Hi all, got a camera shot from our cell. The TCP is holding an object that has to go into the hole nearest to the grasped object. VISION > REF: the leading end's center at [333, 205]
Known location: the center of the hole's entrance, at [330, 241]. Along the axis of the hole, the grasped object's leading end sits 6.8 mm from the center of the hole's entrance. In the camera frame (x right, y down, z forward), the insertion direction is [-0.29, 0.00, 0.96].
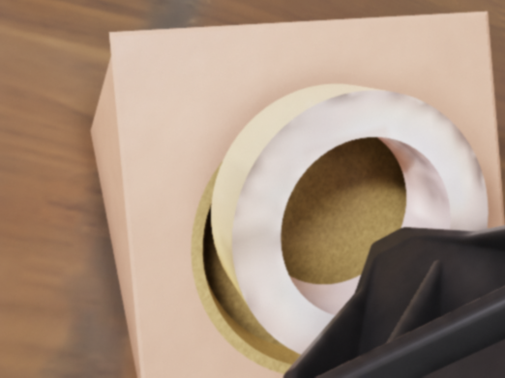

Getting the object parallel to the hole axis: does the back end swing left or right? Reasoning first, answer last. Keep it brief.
Leading end at [333, 205]
20 mm back along its center line: [360, 222]
If it were straight, that would be at [352, 216]
The difference has a component of 8.5 px right
At about 3.72 px/mm, that's 8.5 / 3.72 = 2.3 mm
Its back end leans asin(2.3 / 20) = 7° that way, so its leading end points left
Answer: left
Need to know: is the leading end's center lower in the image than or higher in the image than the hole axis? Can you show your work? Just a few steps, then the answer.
Leading end at [333, 205], hole at [330, 241]
Gap along the axis ≈ 6.8 mm
Pushed straight in, it lands at [328, 201]
Its miss has a component of 40.1 px up in the image
Scale that way ≈ 3.39 px/mm
Offset = 40.1 / 3.39 = 11.8 mm
Answer: higher
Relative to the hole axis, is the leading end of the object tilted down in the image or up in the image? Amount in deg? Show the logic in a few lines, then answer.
Leading end at [333, 205]
20 mm back along its center line: [360, 222]
If it were straight, that would be at [352, 216]
The difference has a component of 6.7 px down in the image
At about 3.86 px/mm, that's 6.7 / 3.86 = 1.7 mm
Its back end leans asin(1.7 / 20) = 5° that way, so its leading end points up in the image
Answer: up, 5°
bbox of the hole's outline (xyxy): [202, 117, 445, 366]
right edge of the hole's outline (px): [445, 235]
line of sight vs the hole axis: 17°
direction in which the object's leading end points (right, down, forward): [-0.40, -0.08, 0.91]
